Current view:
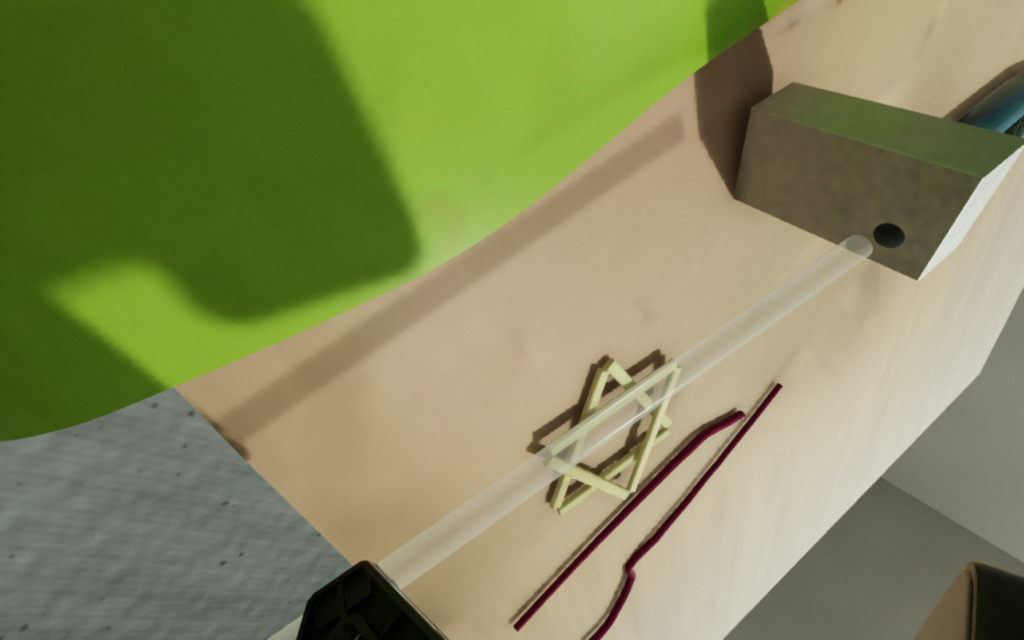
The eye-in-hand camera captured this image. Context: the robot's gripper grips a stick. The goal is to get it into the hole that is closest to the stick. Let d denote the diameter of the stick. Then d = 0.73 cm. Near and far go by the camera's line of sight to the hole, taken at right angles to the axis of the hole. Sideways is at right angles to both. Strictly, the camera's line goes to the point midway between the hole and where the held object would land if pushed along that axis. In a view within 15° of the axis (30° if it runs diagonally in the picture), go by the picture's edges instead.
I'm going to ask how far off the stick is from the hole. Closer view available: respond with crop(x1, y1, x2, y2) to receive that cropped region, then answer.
crop(780, 180, 940, 340)
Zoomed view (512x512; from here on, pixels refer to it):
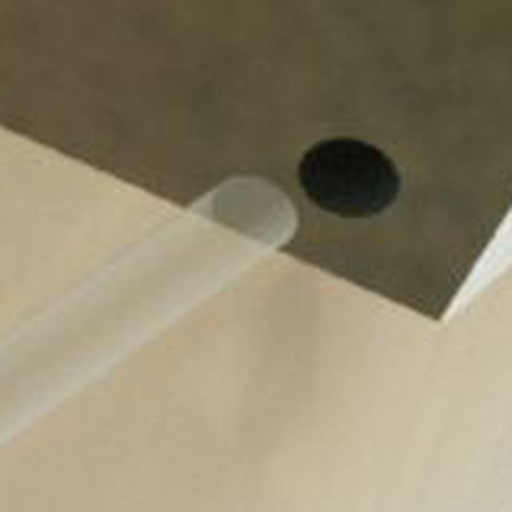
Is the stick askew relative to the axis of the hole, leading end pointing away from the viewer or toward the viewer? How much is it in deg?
Toward, 3°
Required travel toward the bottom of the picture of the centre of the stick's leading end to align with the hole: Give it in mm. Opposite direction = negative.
+2.8
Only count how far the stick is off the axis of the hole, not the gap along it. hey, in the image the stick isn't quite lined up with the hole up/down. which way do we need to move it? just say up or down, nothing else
down
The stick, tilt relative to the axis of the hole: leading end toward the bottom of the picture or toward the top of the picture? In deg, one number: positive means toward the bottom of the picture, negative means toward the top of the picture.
+3
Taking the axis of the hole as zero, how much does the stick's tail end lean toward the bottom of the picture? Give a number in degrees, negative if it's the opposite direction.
-3
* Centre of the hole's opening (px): (347, 178)
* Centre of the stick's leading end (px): (253, 212)
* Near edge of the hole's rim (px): (381, 151)
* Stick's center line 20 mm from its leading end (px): (95, 323)
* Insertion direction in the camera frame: [0.81, -0.53, 0.27]
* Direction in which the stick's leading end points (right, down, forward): [0.83, -0.51, 0.21]
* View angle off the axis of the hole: 39°
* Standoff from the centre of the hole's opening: 10.9 mm
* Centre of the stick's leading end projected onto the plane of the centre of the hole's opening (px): (325, 154)
